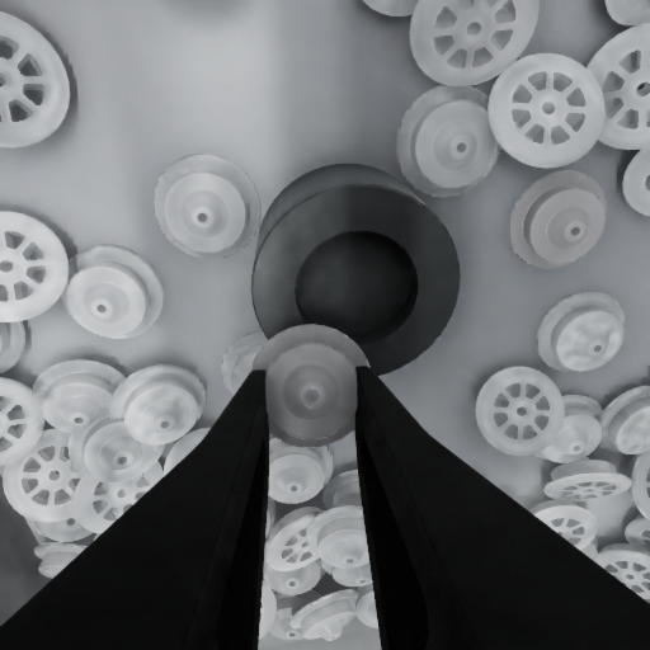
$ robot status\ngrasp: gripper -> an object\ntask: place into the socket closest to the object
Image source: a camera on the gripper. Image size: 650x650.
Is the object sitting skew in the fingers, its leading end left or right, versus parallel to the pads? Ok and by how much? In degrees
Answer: 1° left

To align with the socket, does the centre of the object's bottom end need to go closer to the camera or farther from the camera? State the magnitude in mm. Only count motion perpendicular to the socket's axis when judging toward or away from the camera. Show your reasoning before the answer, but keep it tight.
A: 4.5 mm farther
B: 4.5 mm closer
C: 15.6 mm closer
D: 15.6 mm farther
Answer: Leading end at [310, 385], socket at [357, 291]
Gap along the axis ≈ 12.8 mm
Pushed straight in, it lands at [308, 358]
Its miss has a component of 57.0 px farther from the camera
Scale that way ≈ 3.65 px/mm
Offset = 57.0 / 3.65 = 15.6 mm
Final answer: C

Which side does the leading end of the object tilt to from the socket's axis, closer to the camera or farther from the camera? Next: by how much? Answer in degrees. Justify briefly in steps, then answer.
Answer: If it were straight, the object would be seen about 33° from end-on
It's seen about 11° from end-on
Its rear end leans 33 - 11 = 22° closer to the camera, so its leading end points farther from the camera
Final answer: 22° farther

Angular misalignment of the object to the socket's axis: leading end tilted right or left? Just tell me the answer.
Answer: Left

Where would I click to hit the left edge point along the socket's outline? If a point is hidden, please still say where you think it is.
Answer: [296, 302]

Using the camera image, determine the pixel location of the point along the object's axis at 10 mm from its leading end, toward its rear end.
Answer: [311, 394]

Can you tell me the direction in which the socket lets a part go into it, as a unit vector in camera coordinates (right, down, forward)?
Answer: [-0.07, -0.44, 0.90]

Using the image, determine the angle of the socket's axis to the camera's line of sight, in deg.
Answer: 24

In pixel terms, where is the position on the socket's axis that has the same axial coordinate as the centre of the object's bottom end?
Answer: [364, 313]
